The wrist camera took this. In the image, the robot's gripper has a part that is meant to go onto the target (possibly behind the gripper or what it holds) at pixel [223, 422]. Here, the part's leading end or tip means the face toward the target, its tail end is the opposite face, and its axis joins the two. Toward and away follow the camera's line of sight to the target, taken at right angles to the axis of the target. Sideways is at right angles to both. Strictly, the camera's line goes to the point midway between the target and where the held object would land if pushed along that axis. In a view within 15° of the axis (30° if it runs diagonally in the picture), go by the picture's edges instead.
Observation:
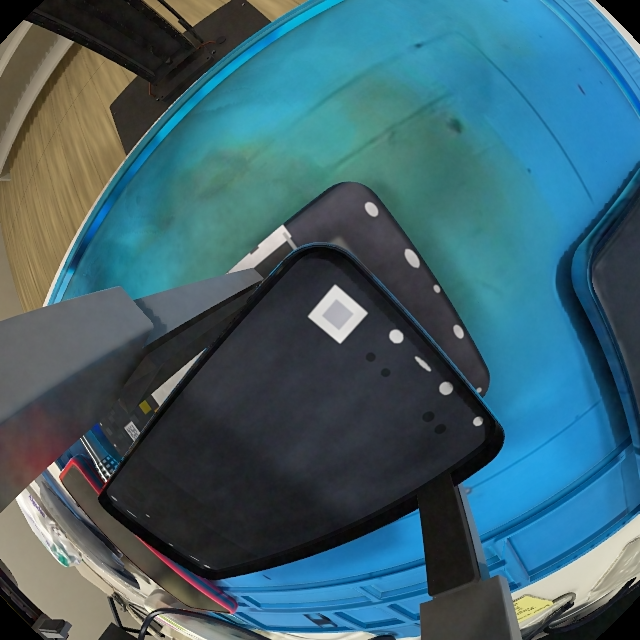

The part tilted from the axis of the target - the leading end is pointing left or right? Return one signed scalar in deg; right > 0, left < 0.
-7

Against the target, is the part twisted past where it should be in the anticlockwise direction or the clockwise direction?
anticlockwise

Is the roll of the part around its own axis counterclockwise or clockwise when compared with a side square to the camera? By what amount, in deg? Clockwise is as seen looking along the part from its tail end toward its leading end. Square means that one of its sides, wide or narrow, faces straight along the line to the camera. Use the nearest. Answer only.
clockwise, 21°

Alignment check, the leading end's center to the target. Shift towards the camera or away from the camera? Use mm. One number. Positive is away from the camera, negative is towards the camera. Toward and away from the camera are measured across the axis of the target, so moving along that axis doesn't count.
-16

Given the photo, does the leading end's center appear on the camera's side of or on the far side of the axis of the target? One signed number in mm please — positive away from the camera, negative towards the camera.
16

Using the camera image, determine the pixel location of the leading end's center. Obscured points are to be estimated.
(235, 490)

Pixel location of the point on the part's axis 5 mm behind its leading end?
(231, 500)

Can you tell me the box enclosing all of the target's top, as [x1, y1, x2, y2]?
[91, 166, 500, 523]

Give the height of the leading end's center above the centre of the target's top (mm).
9 mm

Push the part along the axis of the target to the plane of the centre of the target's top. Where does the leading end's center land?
(245, 474)
